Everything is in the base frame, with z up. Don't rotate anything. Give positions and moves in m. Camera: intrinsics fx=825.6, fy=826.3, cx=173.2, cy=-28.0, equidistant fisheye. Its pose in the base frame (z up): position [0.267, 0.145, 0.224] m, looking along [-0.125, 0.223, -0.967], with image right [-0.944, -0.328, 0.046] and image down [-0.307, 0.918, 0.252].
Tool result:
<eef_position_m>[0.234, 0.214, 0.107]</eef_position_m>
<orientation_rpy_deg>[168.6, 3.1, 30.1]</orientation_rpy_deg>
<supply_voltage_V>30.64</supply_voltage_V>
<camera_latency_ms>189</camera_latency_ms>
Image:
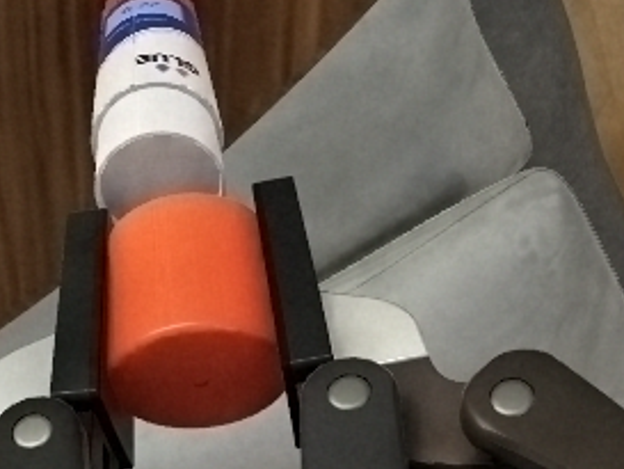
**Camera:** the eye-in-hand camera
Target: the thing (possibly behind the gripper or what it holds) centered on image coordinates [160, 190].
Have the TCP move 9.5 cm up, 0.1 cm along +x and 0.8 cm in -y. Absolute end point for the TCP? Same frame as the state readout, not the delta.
[0.235, 0.206, 0.202]
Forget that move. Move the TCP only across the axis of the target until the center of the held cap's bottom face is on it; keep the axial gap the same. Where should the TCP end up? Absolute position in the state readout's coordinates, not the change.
[0.239, 0.212, 0.107]
